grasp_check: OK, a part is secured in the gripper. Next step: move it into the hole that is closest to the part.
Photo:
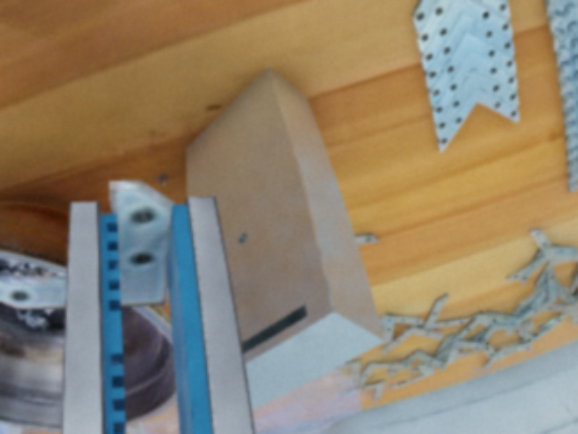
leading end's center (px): (166, 302)
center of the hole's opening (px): (252, 342)
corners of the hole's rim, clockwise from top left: (205, 363), (305, 304), (307, 315), (205, 374)
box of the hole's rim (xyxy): [205, 304, 307, 374]
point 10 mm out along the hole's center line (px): (228, 330)
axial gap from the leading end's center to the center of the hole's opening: 33.6 mm
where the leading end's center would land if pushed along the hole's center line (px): (256, 345)
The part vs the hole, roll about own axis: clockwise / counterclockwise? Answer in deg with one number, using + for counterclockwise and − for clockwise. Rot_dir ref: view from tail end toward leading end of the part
-1
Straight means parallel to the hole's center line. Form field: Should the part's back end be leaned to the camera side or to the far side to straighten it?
The back end should be leaned 13° to the far side.
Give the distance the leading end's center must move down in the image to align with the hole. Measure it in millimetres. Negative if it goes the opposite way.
-0.4
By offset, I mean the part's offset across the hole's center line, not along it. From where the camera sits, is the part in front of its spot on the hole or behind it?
in front
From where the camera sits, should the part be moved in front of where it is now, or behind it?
behind
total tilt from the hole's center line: 13°
